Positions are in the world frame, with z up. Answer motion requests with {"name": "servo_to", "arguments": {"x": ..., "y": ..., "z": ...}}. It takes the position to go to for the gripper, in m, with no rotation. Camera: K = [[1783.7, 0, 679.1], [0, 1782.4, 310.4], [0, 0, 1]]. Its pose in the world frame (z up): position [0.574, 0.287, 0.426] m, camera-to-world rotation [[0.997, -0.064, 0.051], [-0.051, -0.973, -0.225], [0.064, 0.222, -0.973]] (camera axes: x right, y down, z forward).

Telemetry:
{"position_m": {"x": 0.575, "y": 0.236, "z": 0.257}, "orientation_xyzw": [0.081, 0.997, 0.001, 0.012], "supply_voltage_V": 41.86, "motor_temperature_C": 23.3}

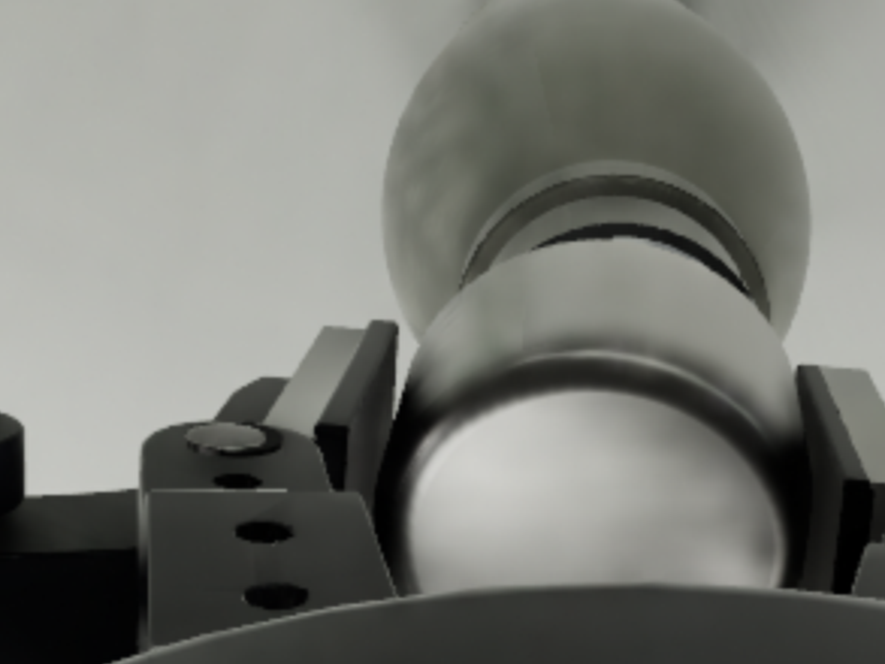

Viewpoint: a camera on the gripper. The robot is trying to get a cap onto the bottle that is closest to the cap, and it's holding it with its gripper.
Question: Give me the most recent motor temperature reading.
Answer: 23.3 C
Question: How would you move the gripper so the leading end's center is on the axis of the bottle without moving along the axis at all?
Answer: {"name": "servo_to", "arguments": {"x": 0.577, "y": 0.238, "z": 0.257}}
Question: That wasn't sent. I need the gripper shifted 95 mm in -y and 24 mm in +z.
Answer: {"name": "servo_to", "arguments": {"x": 0.575, "y": 0.141, "z": 0.281}}
